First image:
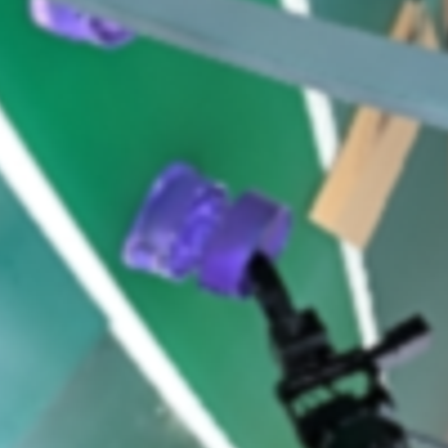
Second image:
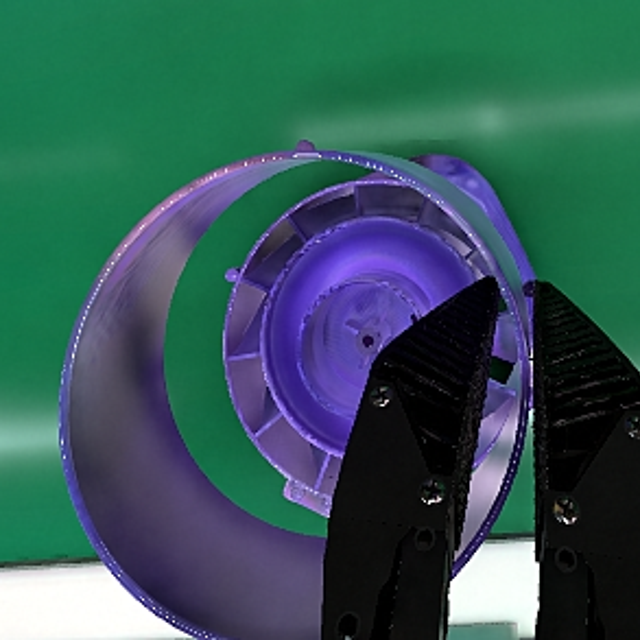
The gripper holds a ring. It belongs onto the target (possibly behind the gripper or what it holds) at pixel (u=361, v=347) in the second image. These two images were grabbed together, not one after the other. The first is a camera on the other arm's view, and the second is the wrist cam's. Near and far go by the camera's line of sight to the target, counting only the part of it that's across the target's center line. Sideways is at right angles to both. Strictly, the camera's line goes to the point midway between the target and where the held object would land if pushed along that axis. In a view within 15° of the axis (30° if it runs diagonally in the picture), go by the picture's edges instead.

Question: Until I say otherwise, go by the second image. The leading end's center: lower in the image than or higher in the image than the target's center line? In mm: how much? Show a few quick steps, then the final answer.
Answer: Leading end at (344, 336), target at (361, 347)
Gap along the axis ≈ 17.1 mm
Pushed straight on, it lands at (358, 324)
Its miss has a component of 23.1 px up in the image
Scale that way ≈ 2.84 px/mm
Offset = 23.1 / 2.84 = 8.1 mm
So: 8.1 mm higher
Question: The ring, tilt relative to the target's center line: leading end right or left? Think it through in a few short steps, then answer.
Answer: Leading end at (344, 336)
30 mm back along its center line: (318, 361)
If it were straight, that would be at (311, 362)
The difference has a component of 7.1 px right
At about 3.43 px/mm, that's 7.1 / 3.43 = 2.1 mm
Its tail end leans asin(2.1 / 30) = 4° that way, so its leading end points left
So: Left
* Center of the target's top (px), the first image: (212, 238)
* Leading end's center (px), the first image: (228, 237)
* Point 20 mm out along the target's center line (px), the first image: (227, 244)
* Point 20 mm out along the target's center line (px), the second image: (344, 364)
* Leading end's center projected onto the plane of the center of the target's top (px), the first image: (215, 232)
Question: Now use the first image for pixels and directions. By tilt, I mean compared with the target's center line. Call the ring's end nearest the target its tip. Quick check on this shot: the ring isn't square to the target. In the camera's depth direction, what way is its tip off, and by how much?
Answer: Toward the camera, 4°
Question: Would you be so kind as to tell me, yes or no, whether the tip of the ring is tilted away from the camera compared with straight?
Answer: No
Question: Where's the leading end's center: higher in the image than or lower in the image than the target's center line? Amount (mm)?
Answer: 8.0 mm higher
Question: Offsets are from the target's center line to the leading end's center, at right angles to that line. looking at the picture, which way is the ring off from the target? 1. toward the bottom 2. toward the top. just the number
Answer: 2
